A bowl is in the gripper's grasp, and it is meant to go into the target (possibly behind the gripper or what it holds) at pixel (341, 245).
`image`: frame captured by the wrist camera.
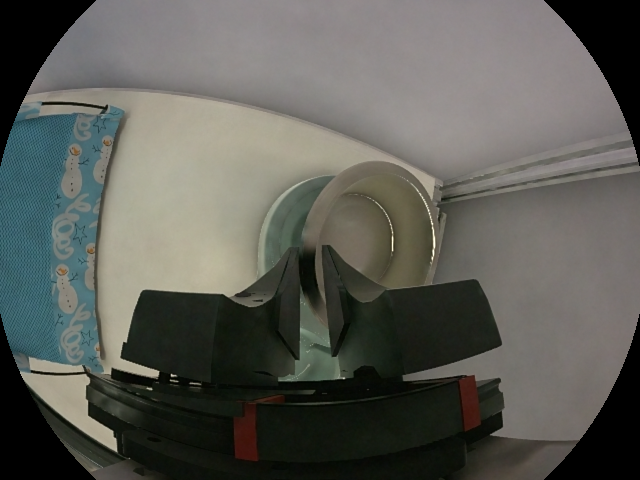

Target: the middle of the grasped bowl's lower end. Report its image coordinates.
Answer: x=354, y=246

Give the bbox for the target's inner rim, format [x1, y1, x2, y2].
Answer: [279, 184, 394, 305]

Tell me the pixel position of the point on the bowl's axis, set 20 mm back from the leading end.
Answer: x=368, y=250

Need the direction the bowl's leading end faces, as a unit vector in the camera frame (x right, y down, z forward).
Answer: [-0.43, -0.11, 0.90]

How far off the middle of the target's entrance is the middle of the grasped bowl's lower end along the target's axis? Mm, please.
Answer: Can't tell exactly at this size: roughly 28 to 52 mm. A closer look would settle it.

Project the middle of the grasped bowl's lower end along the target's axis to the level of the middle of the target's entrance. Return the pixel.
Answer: x=342, y=245

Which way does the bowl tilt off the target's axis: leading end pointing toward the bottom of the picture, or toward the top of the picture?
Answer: Up

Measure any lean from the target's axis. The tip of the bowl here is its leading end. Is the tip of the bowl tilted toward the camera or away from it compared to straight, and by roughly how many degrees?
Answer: Toward the camera, 13.8°

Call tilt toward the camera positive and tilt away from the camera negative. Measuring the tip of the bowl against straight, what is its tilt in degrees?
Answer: +13.8°
